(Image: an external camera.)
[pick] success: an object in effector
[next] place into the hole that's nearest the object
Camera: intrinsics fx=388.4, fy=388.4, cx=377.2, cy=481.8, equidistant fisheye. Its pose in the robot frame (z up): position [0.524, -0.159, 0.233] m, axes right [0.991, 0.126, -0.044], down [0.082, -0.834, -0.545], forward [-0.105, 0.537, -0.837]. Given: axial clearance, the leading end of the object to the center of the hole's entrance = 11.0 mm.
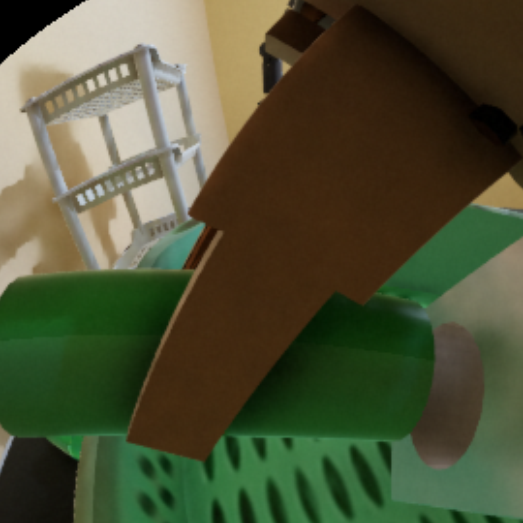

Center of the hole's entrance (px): (439, 395)
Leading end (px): (396, 369)
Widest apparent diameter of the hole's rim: 149 px
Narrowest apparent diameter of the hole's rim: 75 px
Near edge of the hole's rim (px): (483, 403)
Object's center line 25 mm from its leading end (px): (276, 357)
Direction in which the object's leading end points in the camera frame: [0.91, 0.00, 0.41]
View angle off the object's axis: 64.2°
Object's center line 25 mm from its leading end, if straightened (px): (275, 358)
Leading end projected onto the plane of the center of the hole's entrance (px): (441, 375)
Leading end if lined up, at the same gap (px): (394, 390)

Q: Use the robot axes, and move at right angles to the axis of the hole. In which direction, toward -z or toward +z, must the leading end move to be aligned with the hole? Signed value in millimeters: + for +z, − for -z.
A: -3.1

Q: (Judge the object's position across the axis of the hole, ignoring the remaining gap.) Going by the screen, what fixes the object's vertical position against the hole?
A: Bring it lower

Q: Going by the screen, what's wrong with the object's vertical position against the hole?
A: It's high

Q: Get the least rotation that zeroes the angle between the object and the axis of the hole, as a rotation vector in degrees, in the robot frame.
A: [0, -2, -2]

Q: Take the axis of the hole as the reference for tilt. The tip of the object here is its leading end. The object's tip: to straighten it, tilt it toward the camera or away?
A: Toward, by 3.0°.

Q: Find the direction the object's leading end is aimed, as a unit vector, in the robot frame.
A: [0.86, 0.34, -0.38]

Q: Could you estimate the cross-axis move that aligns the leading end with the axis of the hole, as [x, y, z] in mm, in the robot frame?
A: [-0.1, -3.1, -3.1]

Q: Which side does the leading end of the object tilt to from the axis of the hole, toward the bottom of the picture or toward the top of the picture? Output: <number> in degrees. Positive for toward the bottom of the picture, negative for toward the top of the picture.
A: 0.5
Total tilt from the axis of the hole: 3.0°
